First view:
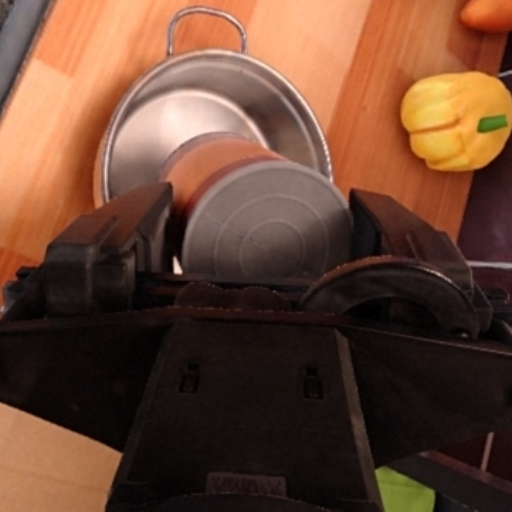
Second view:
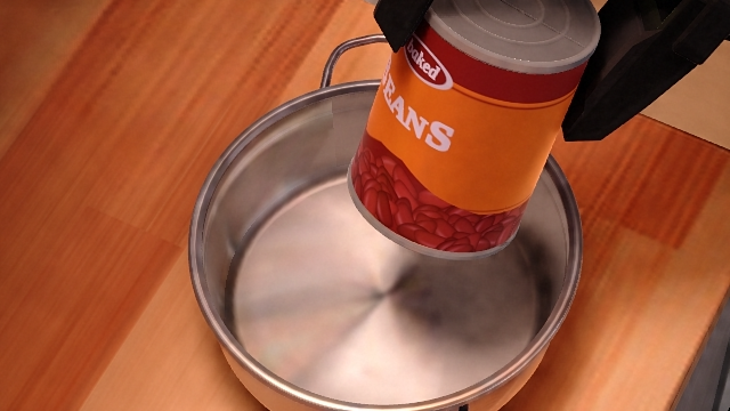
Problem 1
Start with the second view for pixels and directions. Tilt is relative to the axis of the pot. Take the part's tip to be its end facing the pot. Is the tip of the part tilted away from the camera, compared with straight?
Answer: No
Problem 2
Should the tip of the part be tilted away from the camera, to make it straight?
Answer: Yes
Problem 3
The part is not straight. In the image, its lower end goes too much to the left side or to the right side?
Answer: left
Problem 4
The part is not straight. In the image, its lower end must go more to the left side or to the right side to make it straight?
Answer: right
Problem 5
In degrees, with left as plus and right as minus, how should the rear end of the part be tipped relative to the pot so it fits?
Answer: +15.8°
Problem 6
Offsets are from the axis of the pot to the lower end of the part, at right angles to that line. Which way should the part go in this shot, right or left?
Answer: It should go left.
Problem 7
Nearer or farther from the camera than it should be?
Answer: farther
